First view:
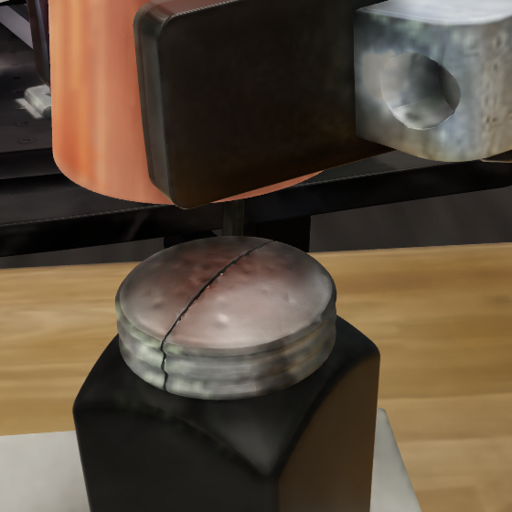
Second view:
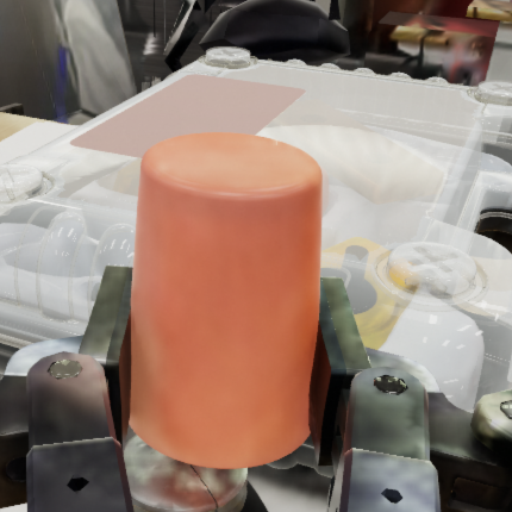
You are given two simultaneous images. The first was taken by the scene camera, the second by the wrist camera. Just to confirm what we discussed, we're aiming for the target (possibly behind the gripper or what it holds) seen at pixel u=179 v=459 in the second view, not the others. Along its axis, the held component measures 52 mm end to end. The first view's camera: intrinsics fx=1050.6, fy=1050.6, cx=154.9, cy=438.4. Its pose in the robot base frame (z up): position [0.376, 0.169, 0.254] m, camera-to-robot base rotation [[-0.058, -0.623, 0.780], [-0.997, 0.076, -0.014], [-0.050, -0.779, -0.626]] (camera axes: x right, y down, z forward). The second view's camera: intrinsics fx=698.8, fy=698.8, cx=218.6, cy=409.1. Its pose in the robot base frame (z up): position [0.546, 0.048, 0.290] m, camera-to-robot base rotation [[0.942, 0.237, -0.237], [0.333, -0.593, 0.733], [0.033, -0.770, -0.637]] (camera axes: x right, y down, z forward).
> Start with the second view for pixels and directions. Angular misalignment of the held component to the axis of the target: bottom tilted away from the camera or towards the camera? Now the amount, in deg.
1° towards

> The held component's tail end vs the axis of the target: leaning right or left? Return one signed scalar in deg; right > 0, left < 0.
0

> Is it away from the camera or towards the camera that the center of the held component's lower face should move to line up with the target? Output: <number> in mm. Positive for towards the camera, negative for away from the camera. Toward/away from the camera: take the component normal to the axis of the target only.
+0.2

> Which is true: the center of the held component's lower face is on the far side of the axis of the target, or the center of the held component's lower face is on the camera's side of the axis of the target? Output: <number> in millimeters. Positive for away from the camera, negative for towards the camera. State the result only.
+0.2

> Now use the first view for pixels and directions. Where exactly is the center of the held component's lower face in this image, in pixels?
(202, 139)

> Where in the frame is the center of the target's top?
(232, 270)

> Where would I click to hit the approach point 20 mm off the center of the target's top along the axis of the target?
(231, 131)

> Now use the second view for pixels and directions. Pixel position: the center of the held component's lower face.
(219, 405)

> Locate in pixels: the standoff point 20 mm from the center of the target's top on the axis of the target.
(179, 389)

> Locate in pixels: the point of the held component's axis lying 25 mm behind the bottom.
(224, 302)

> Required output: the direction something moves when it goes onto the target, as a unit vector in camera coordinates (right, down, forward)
[-0.03, 0.77, 0.64]

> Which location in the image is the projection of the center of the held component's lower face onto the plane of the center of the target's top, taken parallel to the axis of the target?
(217, 459)

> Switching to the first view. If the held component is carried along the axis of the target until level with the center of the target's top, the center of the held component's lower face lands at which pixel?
(205, 244)
